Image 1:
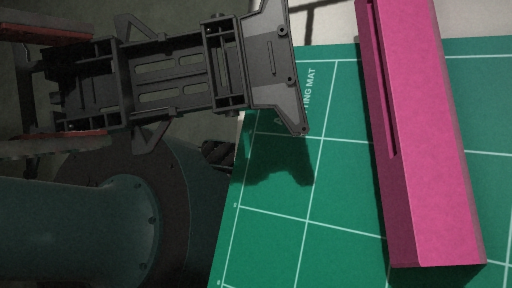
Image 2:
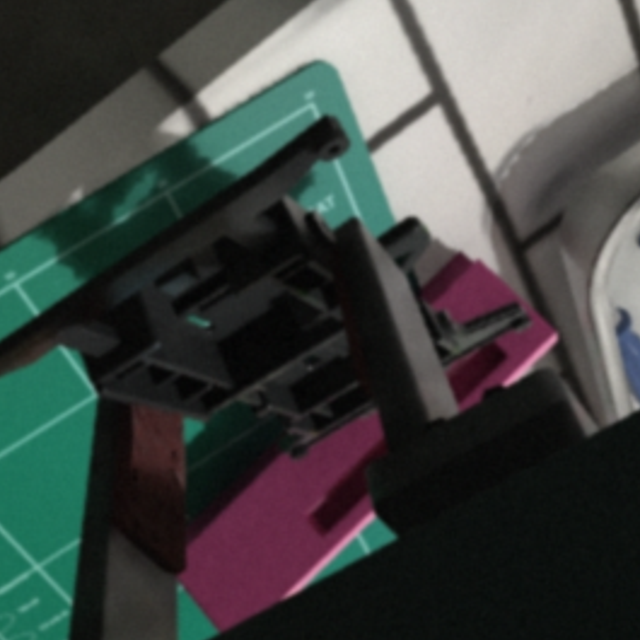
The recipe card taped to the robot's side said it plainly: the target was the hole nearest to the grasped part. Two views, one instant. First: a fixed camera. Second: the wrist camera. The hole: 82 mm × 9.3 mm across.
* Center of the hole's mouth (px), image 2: (404, 436)
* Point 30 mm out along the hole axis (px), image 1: (315, 73)

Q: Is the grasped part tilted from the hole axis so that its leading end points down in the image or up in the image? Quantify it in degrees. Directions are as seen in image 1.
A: 8 degrees up

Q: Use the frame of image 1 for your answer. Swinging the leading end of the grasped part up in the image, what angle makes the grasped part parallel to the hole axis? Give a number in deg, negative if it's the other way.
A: -8
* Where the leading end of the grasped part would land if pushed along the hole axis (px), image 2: (424, 394)
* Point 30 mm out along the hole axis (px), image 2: (388, 434)
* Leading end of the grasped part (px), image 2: (407, 386)
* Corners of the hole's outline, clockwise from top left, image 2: (302, 515), (487, 334), (509, 355), (322, 538)
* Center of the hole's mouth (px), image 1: (380, 71)
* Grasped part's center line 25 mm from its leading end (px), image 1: (247, 62)

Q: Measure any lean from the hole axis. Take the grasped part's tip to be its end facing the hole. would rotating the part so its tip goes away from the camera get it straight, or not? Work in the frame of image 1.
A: yes
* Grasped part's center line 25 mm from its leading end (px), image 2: (376, 371)
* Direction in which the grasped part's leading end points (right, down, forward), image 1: [0.98, -0.15, -0.13]

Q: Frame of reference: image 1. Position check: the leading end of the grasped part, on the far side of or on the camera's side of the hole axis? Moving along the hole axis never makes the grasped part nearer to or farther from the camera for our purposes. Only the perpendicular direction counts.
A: Far side

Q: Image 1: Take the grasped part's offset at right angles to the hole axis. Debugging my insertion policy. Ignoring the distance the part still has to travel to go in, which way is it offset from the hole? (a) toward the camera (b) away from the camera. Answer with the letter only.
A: b
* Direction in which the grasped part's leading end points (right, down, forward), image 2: [0.43, 0.25, 0.87]
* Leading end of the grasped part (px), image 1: (297, 53)
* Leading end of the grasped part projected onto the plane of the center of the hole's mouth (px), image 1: (373, 50)

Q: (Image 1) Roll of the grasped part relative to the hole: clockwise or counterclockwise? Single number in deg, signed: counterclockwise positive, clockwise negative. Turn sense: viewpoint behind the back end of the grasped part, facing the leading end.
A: -15

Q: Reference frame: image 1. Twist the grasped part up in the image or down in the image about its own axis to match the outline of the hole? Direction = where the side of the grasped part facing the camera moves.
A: Up
